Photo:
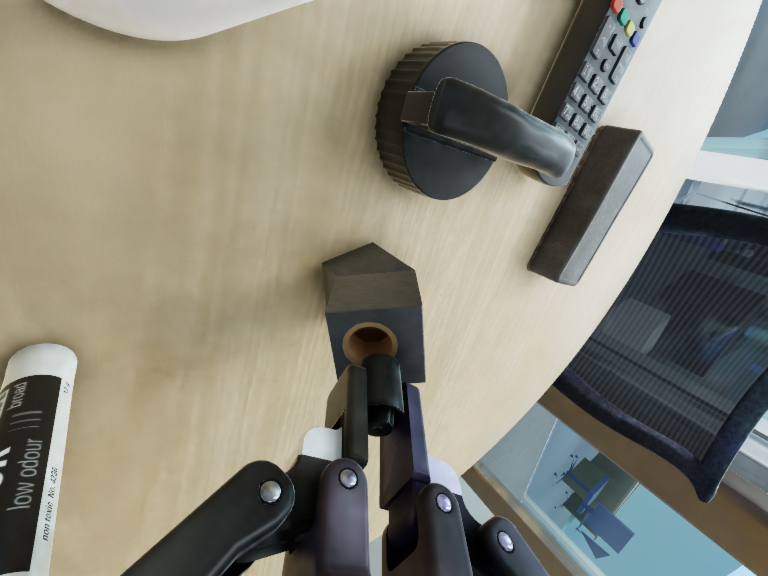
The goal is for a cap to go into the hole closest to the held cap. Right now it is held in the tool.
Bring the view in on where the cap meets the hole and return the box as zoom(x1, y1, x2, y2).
zoom(320, 280, 470, 430)
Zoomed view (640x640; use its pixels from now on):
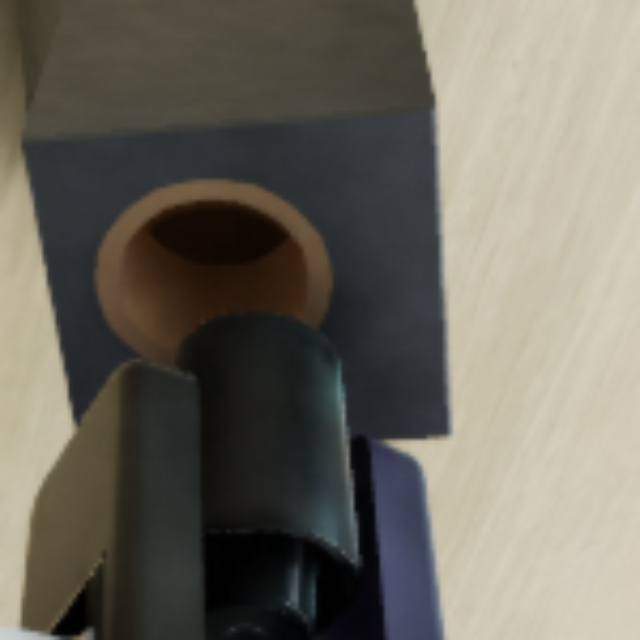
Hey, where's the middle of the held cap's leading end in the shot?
x=256, y=365
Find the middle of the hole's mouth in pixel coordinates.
x=213, y=281
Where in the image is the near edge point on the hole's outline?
x=216, y=199
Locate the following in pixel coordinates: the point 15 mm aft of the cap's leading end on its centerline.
x=251, y=505
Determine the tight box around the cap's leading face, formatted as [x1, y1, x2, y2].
[172, 308, 340, 417]
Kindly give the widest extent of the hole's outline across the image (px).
191
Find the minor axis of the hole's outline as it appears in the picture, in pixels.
158
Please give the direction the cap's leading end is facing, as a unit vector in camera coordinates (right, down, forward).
[0.02, -0.61, 0.79]
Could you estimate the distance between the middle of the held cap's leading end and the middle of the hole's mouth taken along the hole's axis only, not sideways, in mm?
5.5
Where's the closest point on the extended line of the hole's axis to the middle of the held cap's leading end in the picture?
x=211, y=316
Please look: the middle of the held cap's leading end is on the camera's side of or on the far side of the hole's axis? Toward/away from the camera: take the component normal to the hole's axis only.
far side
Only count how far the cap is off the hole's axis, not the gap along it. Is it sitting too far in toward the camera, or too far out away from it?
Too far out away from it
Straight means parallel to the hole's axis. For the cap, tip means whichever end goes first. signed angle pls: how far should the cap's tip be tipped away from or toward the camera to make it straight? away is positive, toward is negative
+13°
